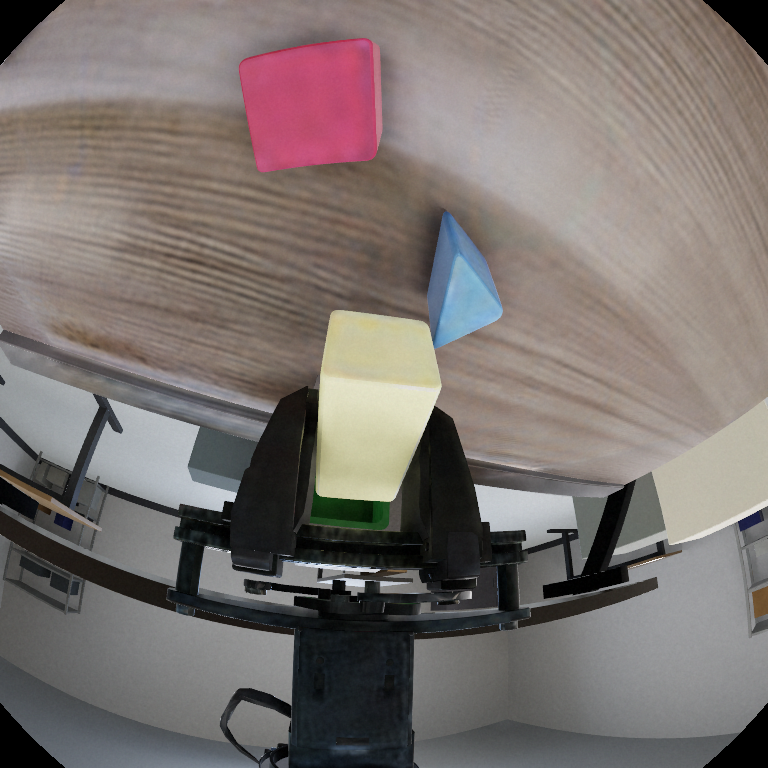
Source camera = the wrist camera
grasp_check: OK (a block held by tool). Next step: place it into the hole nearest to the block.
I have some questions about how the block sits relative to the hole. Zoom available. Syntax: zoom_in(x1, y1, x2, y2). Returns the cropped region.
zoom_in(230, 270, 500, 540)
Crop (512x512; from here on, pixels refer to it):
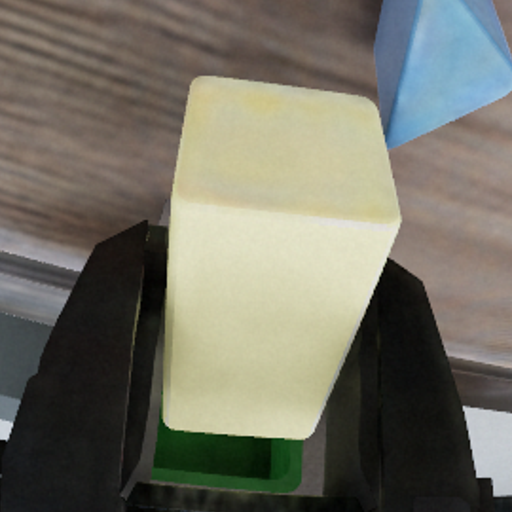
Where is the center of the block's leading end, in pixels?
(239, 372)
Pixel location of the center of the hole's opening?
(220, 404)
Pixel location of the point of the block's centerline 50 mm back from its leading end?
(278, 192)
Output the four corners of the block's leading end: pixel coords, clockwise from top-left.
(173, 307), (308, 319), (314, 442), (161, 431)
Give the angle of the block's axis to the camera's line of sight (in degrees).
32°
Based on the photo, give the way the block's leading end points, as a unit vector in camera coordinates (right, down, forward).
[-0.17, 0.71, 0.69]
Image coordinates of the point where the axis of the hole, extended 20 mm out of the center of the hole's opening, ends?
(229, 372)
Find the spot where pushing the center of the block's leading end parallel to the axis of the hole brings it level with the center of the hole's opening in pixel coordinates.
(229, 407)
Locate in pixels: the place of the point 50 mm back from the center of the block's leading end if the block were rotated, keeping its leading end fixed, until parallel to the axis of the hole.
(281, 234)
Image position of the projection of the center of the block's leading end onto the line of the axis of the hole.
(229, 369)
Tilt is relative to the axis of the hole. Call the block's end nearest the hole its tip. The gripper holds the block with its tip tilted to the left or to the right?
The tip is tilted to the right.
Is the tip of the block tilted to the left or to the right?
The tip is tilted to the right.
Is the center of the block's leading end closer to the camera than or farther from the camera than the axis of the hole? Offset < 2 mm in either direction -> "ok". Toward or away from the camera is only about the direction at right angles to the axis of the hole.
ok
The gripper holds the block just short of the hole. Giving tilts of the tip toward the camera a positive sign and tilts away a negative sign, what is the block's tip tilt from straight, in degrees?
+9°
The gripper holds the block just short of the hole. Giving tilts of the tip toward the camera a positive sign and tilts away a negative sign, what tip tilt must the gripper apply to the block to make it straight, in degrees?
-9°
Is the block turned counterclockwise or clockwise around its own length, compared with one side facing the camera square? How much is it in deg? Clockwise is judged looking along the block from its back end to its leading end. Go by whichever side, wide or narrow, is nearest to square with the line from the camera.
Counterclockwise, 9°
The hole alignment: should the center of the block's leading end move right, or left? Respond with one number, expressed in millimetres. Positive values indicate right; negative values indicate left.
-2.1
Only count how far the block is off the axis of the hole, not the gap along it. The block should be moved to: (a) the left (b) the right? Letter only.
a
